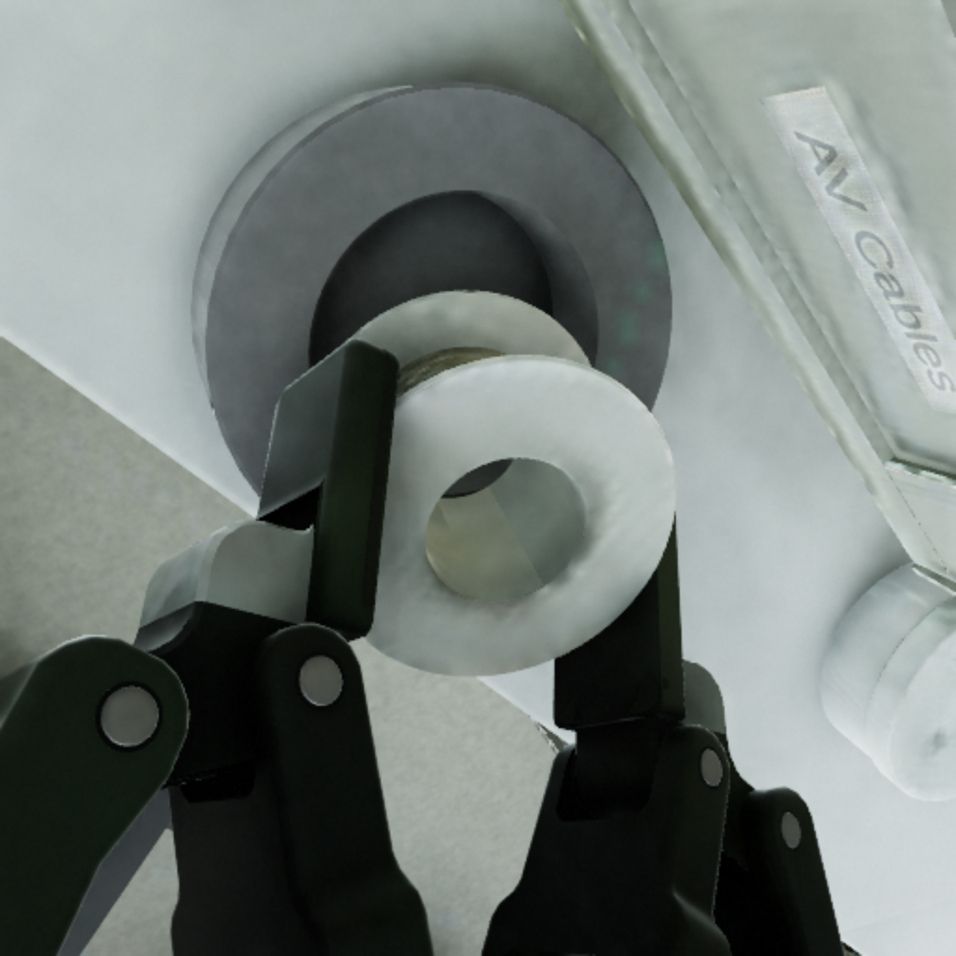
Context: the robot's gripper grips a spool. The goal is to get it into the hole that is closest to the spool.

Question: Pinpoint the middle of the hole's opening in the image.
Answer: (462, 351)
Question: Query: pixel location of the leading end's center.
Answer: (456, 438)
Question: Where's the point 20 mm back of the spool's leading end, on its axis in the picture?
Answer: (486, 494)
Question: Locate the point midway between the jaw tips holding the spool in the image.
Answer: (490, 424)
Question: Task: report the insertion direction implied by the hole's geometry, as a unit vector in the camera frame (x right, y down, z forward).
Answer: [-0.37, -0.35, 0.86]
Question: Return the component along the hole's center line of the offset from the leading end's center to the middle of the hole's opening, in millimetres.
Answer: 4.8 mm
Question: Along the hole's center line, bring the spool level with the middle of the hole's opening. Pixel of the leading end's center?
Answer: (446, 429)
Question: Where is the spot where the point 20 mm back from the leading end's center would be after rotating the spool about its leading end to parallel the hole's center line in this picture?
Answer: (502, 479)
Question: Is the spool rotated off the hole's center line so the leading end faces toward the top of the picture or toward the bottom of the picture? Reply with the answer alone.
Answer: up
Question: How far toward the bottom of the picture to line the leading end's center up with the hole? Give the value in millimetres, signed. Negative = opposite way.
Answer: -13.6
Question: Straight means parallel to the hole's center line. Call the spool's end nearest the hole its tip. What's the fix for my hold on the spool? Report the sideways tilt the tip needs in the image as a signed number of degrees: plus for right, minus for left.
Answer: -6.8°
